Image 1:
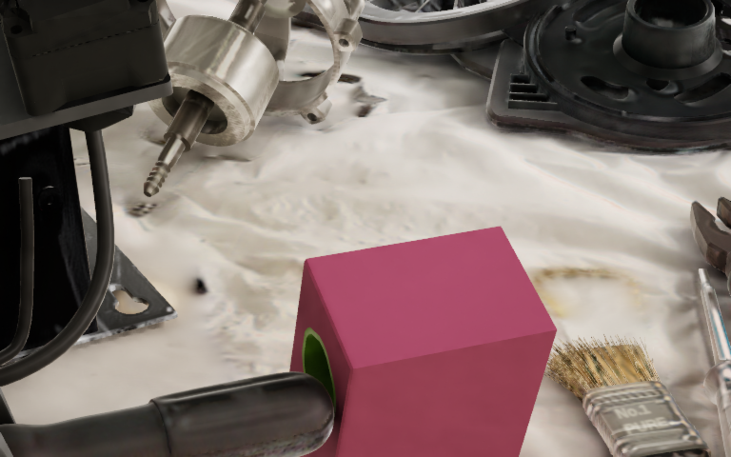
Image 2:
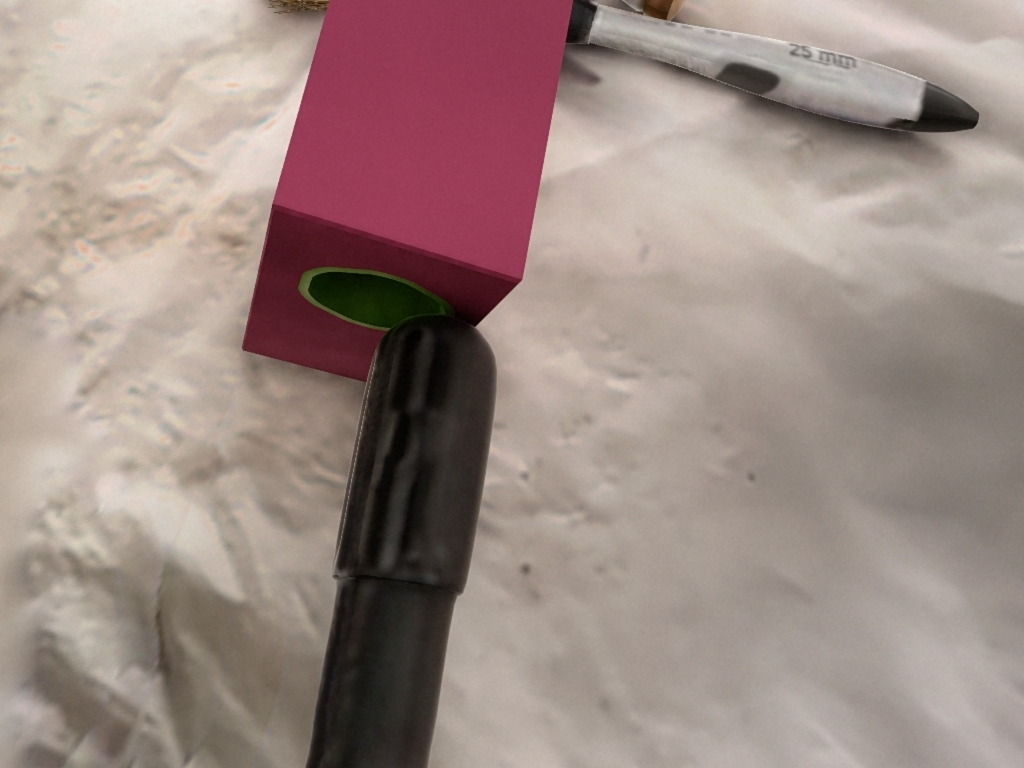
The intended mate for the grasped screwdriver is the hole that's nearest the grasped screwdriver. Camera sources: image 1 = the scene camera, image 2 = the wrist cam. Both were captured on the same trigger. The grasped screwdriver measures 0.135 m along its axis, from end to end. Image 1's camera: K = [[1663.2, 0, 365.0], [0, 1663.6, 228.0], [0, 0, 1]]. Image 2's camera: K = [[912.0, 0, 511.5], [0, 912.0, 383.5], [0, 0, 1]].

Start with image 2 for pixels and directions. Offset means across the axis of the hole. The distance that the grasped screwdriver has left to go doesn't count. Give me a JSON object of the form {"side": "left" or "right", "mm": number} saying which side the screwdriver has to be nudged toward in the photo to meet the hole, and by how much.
{"side": "left", "mm": 11.0}
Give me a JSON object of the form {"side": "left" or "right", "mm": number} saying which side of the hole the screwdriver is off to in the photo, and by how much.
{"side": "right", "mm": 11.0}
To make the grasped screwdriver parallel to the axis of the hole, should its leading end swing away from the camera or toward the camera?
toward
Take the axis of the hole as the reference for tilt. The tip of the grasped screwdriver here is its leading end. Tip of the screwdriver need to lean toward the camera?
Yes
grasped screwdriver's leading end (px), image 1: (327, 406)
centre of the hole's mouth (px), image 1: (318, 378)
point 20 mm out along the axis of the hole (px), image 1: (240, 393)
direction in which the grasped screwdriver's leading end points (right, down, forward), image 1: [0.92, -0.15, 0.36]
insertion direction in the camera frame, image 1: [0.94, -0.15, 0.31]
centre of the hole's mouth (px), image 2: (376, 302)
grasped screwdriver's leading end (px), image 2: (442, 323)
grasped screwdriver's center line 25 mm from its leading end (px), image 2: (418, 474)
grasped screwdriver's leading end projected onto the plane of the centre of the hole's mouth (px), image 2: (444, 316)
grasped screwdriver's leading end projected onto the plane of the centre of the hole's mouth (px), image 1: (333, 405)
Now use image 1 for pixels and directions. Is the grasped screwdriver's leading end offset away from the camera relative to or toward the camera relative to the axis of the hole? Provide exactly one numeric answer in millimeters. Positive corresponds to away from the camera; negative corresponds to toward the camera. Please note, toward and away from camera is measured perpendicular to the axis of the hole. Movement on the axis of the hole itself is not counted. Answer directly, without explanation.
-8.4
